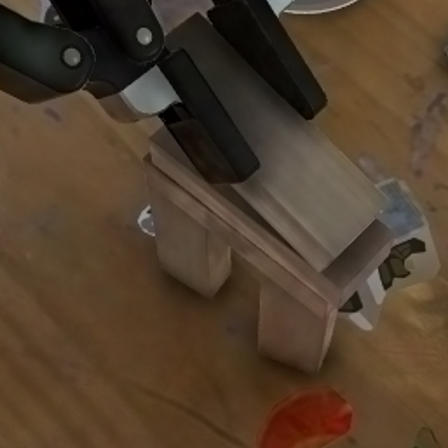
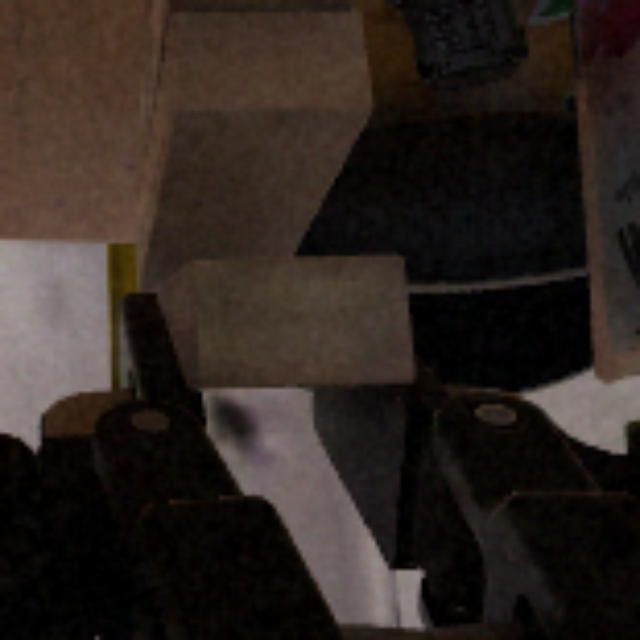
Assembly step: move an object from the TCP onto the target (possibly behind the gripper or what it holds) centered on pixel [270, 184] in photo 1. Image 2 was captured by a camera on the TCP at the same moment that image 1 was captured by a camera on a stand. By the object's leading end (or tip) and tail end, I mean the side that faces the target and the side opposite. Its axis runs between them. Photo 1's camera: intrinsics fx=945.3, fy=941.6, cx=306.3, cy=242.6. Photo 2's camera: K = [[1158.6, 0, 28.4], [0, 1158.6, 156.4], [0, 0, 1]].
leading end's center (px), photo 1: (252, 152)
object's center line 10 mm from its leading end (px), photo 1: (260, 137)
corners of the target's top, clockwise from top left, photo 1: (145, 137), (204, 86), (398, 232), (342, 292)
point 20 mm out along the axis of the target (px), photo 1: (272, 146)
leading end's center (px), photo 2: (236, 285)
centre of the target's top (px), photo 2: (233, 222)
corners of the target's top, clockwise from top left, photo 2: (174, 110), (379, 109), (272, 298), (134, 298)
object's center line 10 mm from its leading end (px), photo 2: (241, 354)
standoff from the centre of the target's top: 12 mm
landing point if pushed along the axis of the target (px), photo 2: (230, 208)
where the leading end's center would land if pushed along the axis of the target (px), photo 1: (252, 175)
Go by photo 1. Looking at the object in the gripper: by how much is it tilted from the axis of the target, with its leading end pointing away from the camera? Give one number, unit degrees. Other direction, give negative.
+7
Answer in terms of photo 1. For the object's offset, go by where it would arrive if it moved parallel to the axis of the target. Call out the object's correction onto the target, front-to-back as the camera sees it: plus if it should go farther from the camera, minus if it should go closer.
-3 mm
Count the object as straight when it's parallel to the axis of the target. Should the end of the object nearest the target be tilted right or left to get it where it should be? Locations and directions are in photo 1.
right
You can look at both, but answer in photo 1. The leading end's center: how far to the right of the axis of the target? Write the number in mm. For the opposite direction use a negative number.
-5
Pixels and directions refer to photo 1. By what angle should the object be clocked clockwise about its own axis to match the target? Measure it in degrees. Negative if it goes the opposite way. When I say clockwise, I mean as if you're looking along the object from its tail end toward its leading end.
-1
